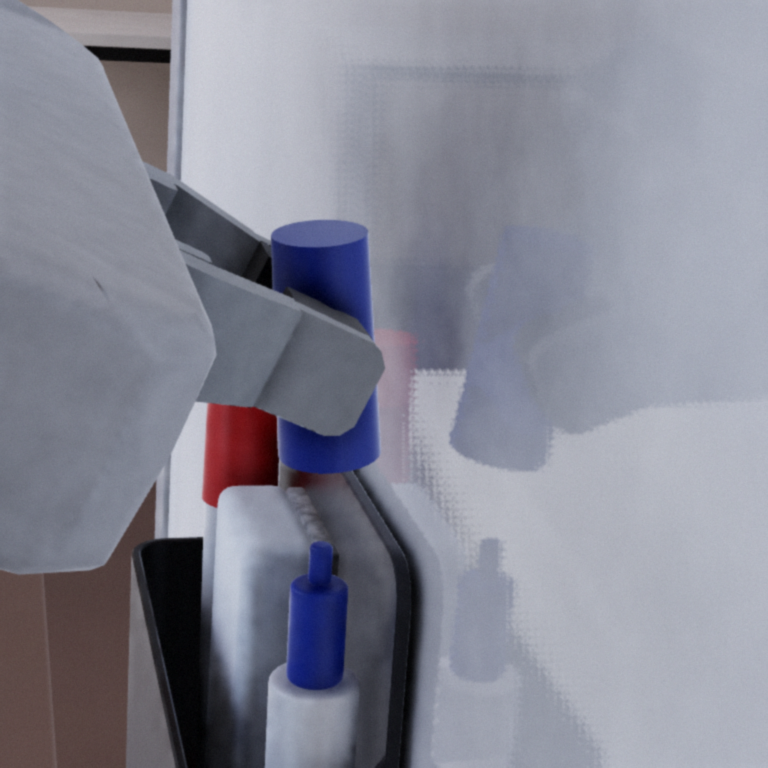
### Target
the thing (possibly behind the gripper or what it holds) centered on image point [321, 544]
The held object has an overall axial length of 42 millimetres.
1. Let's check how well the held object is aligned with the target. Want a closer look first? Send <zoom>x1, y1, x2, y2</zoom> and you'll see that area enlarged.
<zoom>220, 410, 420, 610</zoom>
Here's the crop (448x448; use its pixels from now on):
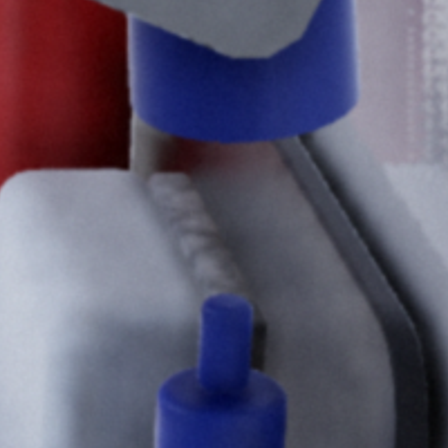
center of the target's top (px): (227, 300)
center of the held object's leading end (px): (245, 94)
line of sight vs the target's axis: 68°
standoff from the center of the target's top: 18.1 mm
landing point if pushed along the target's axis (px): (232, 298)
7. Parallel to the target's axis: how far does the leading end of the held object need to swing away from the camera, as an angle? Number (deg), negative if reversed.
-5
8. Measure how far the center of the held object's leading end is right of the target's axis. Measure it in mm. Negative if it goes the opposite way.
0.4
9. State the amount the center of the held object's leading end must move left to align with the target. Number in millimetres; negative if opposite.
0.4
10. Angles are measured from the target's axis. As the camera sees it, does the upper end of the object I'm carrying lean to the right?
No
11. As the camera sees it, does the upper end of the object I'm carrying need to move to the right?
Yes
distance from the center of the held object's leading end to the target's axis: 0.6 mm
